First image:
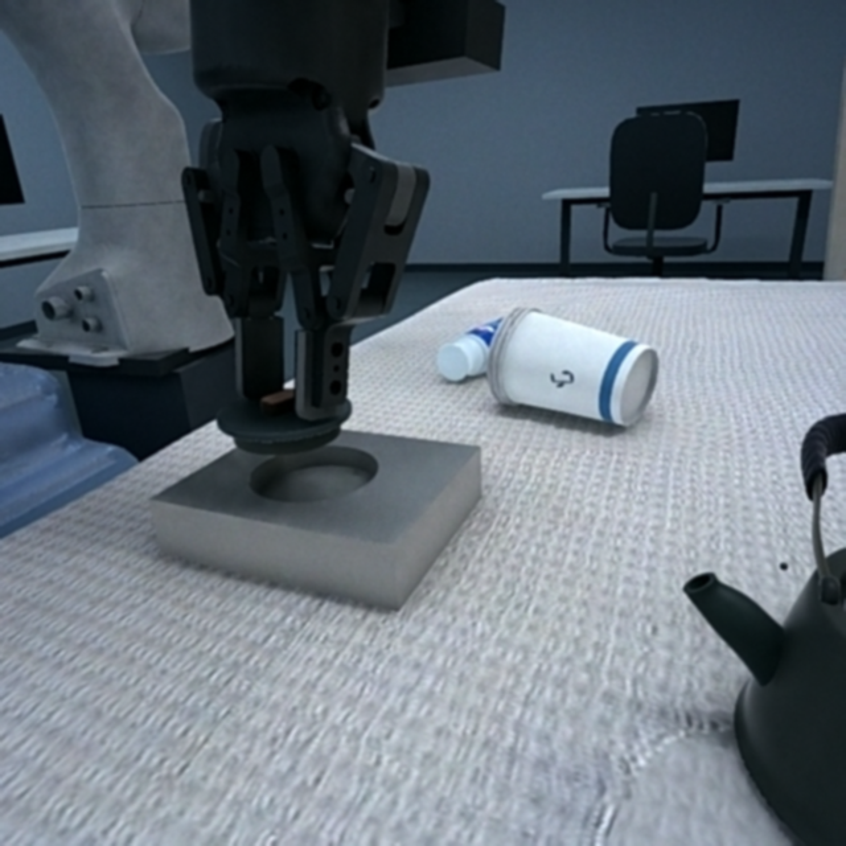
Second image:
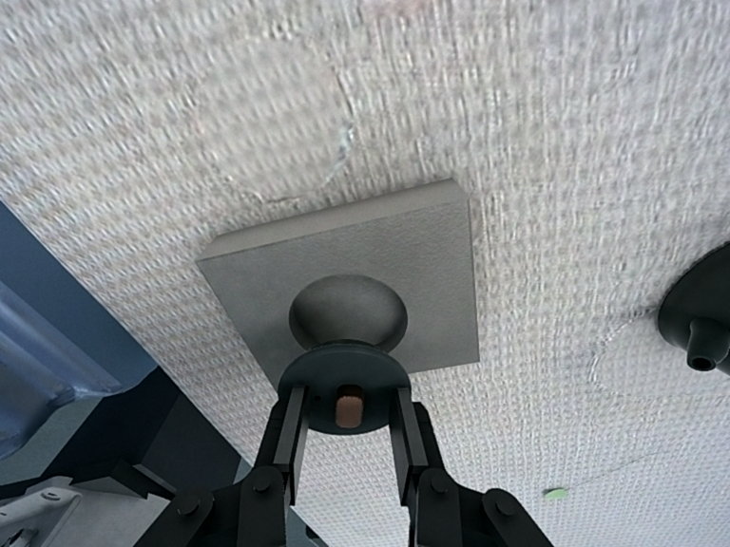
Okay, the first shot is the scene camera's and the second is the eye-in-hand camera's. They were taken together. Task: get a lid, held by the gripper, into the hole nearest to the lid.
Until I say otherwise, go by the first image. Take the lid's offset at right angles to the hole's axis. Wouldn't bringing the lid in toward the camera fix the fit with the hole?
No
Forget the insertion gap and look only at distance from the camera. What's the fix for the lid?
Move it away from the camera.
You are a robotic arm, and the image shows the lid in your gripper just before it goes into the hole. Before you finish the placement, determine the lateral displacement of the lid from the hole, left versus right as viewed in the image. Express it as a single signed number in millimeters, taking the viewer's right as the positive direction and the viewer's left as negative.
-10 mm
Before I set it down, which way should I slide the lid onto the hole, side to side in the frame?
Right
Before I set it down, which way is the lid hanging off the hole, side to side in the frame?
Left
